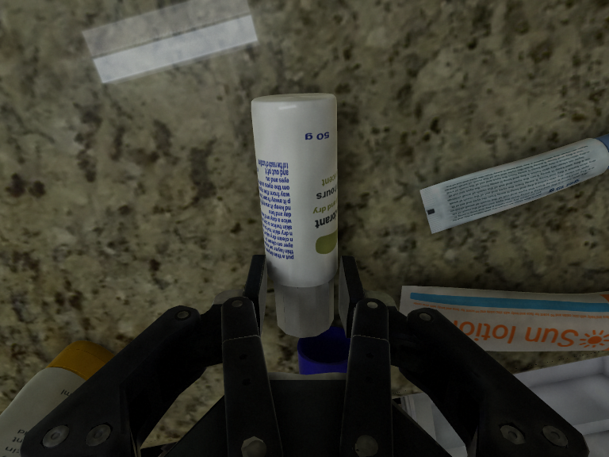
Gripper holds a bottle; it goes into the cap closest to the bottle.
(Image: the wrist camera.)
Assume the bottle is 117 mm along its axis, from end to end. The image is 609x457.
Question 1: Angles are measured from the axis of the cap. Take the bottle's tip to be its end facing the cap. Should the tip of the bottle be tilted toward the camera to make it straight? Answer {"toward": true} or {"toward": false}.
{"toward": true}
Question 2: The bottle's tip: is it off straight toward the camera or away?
Away, by 7°.
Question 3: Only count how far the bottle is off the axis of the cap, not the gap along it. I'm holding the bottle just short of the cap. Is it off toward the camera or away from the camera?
It's off toward the camera.
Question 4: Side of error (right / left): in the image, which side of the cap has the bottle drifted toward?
Left
